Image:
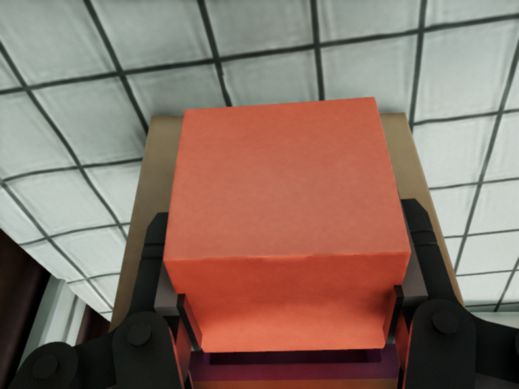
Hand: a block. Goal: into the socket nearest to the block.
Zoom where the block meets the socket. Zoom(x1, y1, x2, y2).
zoom(110, 89, 410, 389)
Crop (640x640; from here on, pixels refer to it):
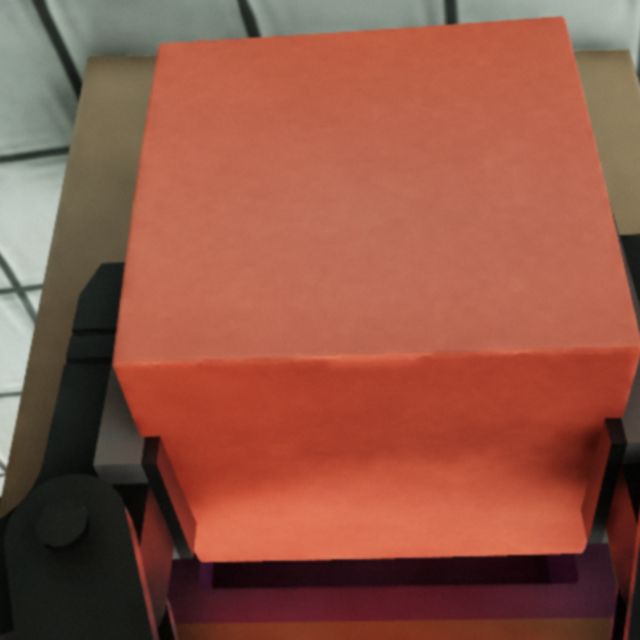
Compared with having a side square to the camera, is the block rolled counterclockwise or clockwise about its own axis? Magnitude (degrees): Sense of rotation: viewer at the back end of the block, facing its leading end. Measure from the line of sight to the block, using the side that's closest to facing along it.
2° clockwise
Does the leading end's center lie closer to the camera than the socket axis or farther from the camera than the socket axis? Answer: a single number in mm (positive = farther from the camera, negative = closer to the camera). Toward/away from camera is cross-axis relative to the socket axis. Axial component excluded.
0.6
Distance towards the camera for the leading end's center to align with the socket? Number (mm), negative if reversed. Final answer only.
0.6
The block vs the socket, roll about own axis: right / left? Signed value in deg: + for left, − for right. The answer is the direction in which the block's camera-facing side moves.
1
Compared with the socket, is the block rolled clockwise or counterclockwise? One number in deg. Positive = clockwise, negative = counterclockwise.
1
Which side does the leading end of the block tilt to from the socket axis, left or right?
right
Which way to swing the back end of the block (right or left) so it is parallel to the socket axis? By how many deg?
5° right
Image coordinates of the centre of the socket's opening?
(380,424)
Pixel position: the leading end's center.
(381,400)
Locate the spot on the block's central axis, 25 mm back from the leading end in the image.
(374,300)
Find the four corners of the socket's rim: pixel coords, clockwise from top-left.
(217,293), (529,290), (581,583), (198,588)
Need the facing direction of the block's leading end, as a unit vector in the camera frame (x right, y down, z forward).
[0.09, 0.64, 0.77]
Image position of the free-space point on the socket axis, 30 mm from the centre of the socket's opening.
(390,307)
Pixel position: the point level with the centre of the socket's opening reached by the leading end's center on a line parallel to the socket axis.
(380,420)
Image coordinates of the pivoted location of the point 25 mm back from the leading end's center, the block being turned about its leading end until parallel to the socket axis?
(390,299)
